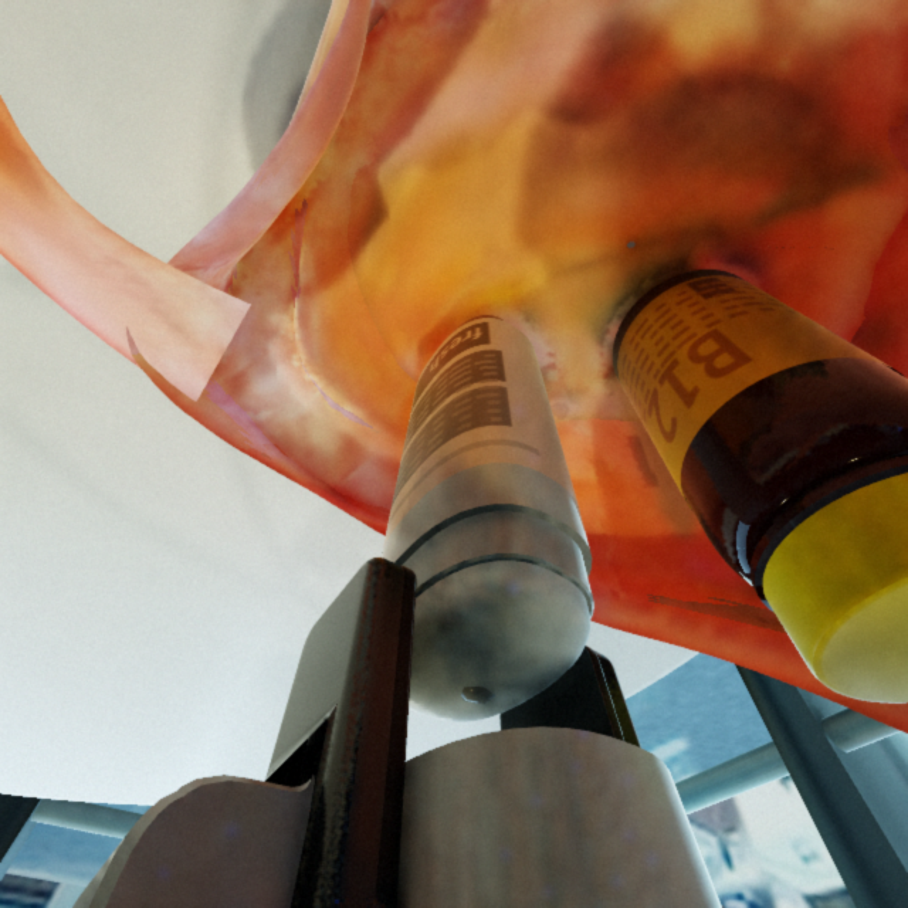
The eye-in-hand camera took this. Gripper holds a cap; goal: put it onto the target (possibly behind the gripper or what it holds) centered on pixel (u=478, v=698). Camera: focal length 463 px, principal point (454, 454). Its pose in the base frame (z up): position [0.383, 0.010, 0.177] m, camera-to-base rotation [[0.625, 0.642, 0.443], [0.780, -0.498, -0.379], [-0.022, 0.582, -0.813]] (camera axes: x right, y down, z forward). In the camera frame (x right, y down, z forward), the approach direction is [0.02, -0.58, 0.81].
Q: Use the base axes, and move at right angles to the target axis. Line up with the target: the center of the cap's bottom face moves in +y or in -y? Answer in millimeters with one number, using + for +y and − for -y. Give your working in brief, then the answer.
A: Move right ≈ 0.2 mm, along [0.59, 0.80, 0.00]
Move away from the camera ≈ 5.3 mm, along [0.80, -0.59, 0.00]
y: 0.2 × 0.8 + 5.3 × -0.59 = -3.0 mm
Answer: -3.0
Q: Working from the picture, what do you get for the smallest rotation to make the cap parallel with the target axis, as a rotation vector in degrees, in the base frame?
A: [4, 0, 0]
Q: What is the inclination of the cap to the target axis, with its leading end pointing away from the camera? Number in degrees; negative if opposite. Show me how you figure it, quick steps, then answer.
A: If it were straight, the cap would be seen about 74° from end-on
It's seen about 72° from end-on
Its back end leans 74 - 72 = 2° toward the camera, so its leading end points away from the camera
Answer: +2
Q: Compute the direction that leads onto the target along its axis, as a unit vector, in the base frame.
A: [0.00, 0.00, -1.00]
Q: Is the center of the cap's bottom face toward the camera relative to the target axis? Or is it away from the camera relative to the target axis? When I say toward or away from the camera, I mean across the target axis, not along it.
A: toward
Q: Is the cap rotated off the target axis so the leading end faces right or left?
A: left
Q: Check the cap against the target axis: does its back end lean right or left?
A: right
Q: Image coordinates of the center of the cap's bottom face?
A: (479, 827)
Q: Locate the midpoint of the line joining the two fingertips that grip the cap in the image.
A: (464, 637)
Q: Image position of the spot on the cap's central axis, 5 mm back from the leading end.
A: (484, 887)
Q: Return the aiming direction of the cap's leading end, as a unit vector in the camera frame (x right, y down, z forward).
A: [-0.04, -0.55, 0.84]
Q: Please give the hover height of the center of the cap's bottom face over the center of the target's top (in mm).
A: 16.7 mm
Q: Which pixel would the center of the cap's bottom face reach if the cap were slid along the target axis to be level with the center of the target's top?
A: (476, 679)
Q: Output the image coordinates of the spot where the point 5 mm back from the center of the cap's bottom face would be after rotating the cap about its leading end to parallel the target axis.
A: (480, 888)
